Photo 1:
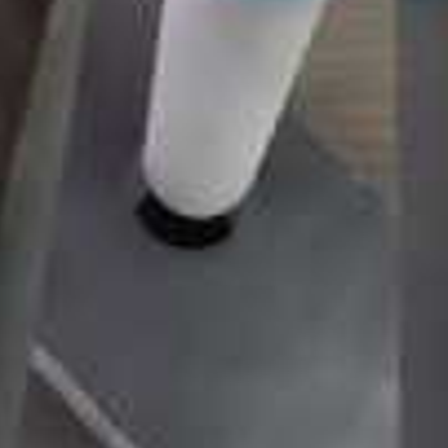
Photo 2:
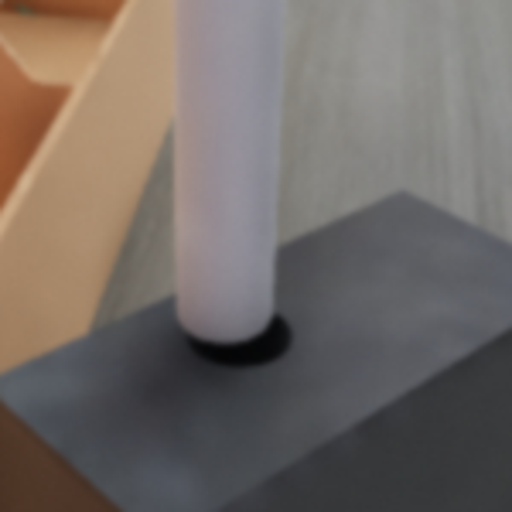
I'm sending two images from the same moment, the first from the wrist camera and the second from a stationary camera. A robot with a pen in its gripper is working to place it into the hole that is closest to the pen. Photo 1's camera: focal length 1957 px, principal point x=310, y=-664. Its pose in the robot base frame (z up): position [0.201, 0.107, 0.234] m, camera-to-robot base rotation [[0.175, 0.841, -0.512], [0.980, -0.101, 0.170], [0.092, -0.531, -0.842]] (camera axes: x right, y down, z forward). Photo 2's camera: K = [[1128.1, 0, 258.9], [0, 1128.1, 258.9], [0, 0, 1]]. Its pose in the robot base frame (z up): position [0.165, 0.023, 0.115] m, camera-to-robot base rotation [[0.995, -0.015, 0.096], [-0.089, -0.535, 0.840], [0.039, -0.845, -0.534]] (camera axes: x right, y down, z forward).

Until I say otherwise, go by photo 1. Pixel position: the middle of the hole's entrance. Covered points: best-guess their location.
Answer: x=193, y=181

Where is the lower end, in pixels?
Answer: x=199, y=159

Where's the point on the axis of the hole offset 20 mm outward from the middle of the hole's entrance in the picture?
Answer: x=203, y=140

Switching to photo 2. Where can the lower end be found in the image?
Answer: x=224, y=320

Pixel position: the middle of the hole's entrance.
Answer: x=239, y=334

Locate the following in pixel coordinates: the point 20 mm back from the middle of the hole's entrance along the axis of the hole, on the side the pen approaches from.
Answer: x=245, y=165

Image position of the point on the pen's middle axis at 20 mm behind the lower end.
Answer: x=227, y=149

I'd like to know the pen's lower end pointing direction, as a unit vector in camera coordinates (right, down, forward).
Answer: [-0.03, 0.85, 0.53]

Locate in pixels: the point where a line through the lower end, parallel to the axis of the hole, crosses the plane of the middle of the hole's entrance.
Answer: x=224, y=330

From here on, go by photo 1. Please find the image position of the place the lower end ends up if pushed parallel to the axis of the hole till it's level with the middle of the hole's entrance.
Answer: x=199, y=162

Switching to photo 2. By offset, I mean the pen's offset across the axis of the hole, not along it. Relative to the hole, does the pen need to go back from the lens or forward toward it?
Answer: Forward toward the lens, 0.6 mm.

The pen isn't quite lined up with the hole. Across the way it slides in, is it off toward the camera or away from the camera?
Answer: away

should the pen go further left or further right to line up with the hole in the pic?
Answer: further right

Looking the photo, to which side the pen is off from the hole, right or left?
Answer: Left

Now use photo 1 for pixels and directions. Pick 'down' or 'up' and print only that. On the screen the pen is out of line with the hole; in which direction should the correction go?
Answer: down
